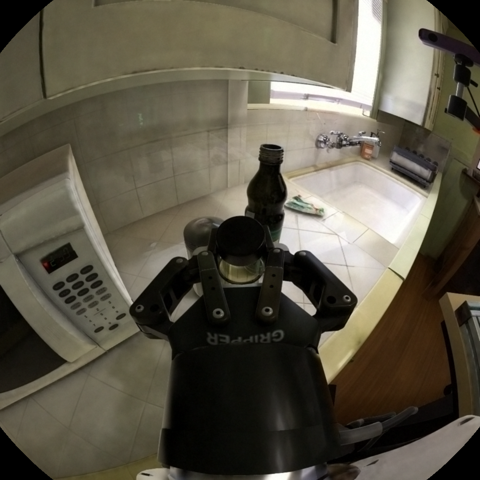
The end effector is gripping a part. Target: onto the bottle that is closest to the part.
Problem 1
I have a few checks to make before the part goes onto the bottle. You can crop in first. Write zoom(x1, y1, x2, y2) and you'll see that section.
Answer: zoom(200, 220, 300, 320)
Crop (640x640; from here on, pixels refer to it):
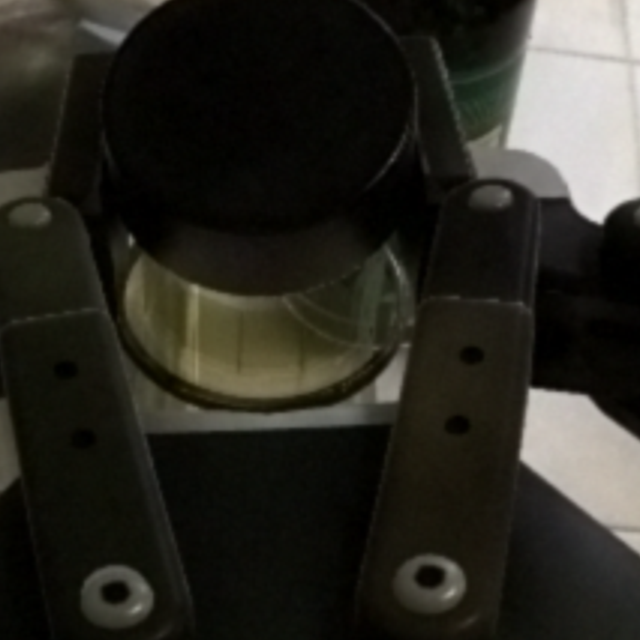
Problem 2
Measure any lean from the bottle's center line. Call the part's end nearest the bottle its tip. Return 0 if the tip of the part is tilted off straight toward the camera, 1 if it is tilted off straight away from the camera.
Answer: 1
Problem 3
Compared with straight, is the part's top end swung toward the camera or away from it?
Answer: The top end is swung toward the camera.
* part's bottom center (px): (262, 161)
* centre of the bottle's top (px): (263, 224)
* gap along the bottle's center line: 0.0120 m
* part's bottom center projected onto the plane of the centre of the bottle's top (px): (259, 224)
